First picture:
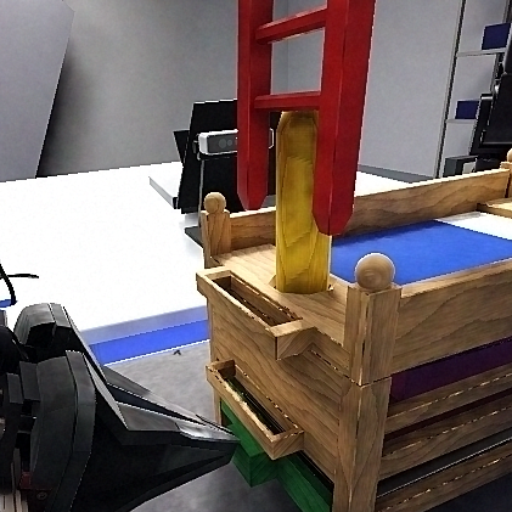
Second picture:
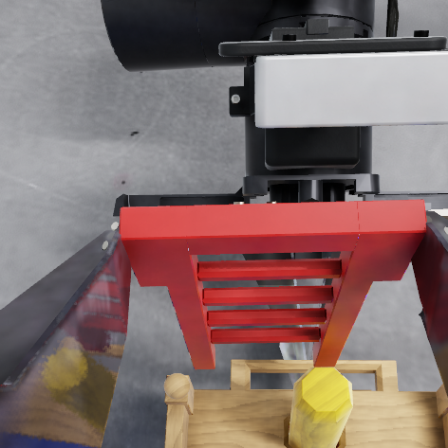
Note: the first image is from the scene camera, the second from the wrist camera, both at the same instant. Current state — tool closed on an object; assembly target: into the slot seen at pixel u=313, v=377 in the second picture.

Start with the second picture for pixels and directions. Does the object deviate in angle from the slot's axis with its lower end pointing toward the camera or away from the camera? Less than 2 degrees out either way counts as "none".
away
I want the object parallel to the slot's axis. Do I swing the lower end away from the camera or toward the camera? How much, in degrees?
toward, 3.5 degrees
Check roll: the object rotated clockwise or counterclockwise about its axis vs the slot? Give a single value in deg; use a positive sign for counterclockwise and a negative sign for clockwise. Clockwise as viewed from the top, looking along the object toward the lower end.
+1.8
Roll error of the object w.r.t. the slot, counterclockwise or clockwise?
counterclockwise
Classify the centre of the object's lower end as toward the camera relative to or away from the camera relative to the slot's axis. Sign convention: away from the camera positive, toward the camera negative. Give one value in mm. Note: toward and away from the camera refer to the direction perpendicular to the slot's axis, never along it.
-5.1
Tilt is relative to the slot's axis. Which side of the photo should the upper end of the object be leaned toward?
The left.
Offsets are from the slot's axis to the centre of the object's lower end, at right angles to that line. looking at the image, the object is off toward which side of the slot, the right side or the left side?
the left side
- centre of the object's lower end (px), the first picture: (286, 220)
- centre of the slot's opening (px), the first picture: (248, 294)
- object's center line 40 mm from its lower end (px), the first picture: (294, 50)
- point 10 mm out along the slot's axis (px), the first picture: (247, 265)
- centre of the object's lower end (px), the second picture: (263, 361)
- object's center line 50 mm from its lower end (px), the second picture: (266, 311)
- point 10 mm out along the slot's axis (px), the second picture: (314, 368)
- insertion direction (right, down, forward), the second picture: [0.06, 0.39, 0.92]
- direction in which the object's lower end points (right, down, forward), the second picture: [0.03, 0.33, 0.94]
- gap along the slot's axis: 27.4 mm
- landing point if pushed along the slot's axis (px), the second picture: (264, 386)
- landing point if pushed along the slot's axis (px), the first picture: (285, 311)
